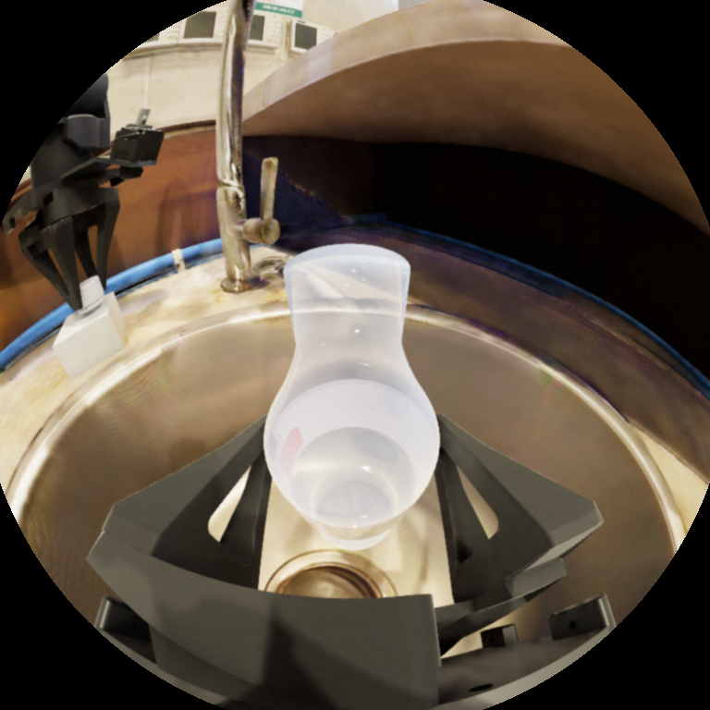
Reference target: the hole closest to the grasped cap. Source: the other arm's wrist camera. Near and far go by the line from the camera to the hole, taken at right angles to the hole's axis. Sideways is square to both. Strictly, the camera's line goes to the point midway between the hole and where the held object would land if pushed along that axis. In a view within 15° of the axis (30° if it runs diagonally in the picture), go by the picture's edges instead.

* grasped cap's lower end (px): [92, 305]
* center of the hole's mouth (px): [89, 310]
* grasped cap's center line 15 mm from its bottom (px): [86, 290]
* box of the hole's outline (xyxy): [73, 300, 104, 321]
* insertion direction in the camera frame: [-0.02, 0.79, 0.62]
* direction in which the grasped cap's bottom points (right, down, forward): [-0.01, 0.78, 0.63]
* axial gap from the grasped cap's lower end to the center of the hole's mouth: 2.4 mm
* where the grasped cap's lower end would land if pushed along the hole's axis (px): [93, 307]
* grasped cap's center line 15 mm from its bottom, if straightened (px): [86, 290]
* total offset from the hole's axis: 4.6 mm
